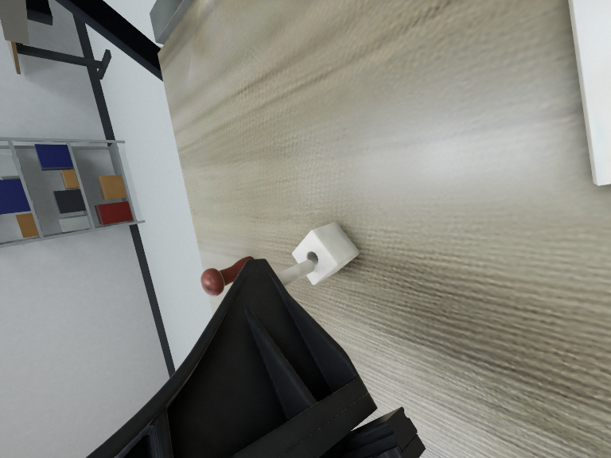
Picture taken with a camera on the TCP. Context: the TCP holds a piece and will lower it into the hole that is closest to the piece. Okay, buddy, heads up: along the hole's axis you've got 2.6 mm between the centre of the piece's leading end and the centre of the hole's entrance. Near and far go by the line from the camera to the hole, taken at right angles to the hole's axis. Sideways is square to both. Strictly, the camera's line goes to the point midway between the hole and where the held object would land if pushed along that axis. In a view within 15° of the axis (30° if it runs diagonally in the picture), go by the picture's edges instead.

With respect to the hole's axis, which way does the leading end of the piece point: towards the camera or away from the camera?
away

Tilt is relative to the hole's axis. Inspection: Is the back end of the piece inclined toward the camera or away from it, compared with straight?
The back end is inclined 6° toward the camera.

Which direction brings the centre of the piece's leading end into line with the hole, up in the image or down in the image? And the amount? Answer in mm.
3.5 mm up

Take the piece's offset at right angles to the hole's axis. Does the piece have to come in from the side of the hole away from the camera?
Yes

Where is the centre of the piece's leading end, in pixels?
[309, 265]

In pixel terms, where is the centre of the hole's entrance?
[312, 258]

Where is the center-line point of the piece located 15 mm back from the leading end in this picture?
[295, 272]

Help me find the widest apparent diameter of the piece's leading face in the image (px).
13

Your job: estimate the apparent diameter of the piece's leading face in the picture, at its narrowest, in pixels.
10

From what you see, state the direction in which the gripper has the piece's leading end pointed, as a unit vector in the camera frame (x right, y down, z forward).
[0.61, -0.18, 0.77]

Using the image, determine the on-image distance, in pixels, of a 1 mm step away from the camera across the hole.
1.0

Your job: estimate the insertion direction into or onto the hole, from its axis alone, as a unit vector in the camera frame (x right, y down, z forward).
[0.67, -0.22, 0.71]

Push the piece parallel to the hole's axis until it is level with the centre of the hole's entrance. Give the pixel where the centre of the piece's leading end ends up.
[312, 264]

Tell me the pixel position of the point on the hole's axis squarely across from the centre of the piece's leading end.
[309, 260]

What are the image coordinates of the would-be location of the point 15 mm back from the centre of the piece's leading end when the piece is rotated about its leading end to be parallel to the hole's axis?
[294, 273]
